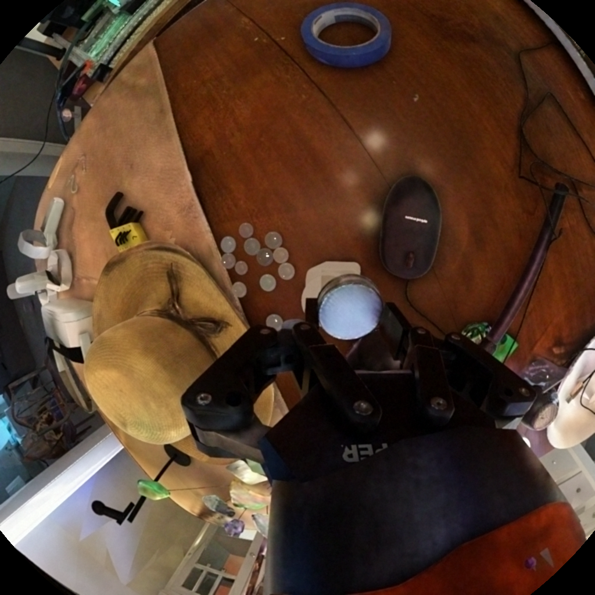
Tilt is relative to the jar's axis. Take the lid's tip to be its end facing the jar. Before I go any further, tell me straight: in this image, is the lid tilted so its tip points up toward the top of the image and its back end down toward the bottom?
Yes

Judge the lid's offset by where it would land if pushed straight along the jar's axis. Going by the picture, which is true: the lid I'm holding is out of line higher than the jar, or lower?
higher

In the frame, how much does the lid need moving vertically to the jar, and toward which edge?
2 mm, toward the bottom edge

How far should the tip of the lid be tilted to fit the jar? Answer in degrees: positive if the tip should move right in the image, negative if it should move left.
+12°

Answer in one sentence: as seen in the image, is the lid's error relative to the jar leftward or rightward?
Its error is rightward.

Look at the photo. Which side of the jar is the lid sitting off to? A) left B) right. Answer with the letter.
B

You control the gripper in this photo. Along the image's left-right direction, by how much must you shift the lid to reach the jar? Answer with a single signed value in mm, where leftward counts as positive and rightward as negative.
+15 mm
